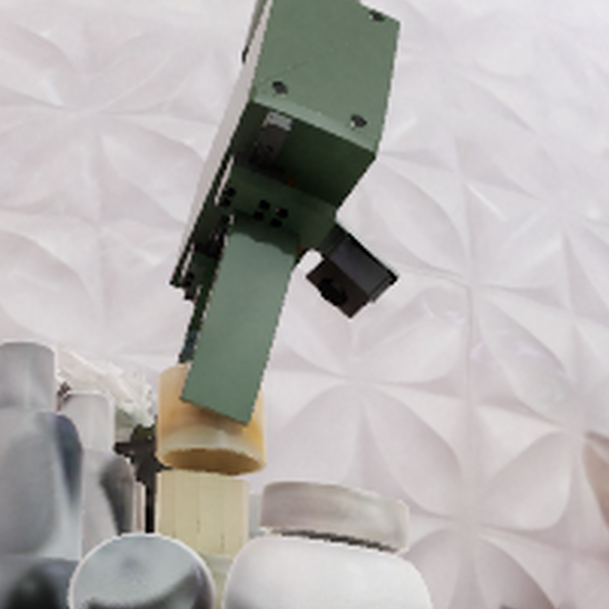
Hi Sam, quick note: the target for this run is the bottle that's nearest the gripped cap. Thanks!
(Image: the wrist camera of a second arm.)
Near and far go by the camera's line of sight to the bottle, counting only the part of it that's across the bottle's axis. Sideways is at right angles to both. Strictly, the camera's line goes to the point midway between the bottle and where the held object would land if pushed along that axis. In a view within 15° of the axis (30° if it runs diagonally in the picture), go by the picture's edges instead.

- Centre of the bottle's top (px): [203, 477]
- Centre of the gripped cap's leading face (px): [211, 462]
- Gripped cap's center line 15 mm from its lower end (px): [211, 423]
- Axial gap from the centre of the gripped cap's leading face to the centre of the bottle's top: 5.4 mm
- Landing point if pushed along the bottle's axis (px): [211, 476]
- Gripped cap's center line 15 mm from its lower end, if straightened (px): [212, 422]
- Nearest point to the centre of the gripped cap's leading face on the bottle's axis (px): [203, 463]
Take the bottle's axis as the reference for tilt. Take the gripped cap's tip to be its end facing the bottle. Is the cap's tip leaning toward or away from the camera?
It's leaning toward the camera.
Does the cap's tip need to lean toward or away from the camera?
It needs to lean away from the camera.
